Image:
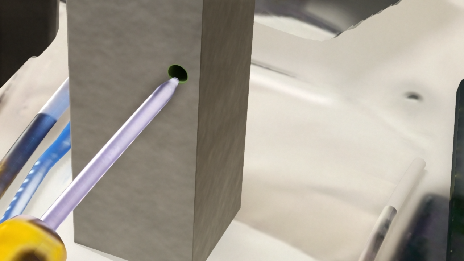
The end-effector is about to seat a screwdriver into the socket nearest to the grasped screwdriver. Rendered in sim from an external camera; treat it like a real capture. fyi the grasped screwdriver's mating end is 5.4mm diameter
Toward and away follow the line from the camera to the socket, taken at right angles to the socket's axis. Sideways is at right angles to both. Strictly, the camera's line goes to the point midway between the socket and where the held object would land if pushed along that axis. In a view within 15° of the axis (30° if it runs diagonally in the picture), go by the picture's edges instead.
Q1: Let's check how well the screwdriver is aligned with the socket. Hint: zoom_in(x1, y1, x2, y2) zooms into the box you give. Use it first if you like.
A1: zoom_in(120, 30, 230, 140)
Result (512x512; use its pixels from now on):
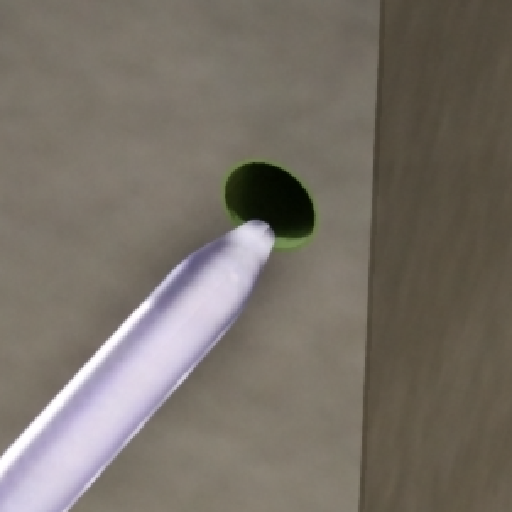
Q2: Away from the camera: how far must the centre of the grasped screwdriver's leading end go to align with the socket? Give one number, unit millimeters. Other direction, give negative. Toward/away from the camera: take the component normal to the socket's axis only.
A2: 1.9
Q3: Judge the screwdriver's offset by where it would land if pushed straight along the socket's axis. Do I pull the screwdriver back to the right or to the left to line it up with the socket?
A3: left
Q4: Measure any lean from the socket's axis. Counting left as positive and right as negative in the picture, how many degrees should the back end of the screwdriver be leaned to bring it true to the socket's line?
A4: -1.6°
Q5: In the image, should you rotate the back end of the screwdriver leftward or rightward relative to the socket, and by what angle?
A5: Rightward, 1.6°
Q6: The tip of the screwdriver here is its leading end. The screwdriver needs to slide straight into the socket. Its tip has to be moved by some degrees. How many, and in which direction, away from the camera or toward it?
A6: 2.2 degrees, away from the camera.
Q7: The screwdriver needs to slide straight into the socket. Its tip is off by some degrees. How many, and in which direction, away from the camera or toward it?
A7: 2.2 degrees, toward the camera.
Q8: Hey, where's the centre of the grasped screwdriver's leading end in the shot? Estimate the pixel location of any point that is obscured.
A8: [260, 233]
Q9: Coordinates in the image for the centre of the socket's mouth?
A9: [269, 205]
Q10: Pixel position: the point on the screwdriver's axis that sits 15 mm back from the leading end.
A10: [151, 355]
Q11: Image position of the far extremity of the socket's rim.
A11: [246, 234]
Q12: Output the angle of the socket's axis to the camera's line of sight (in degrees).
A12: 41.6
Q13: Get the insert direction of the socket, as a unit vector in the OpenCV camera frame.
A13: [0.39, -0.54, 0.74]
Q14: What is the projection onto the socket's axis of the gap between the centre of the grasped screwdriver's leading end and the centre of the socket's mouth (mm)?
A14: 5.0
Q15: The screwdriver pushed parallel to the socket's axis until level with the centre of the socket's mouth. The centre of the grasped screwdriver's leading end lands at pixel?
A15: [291, 195]
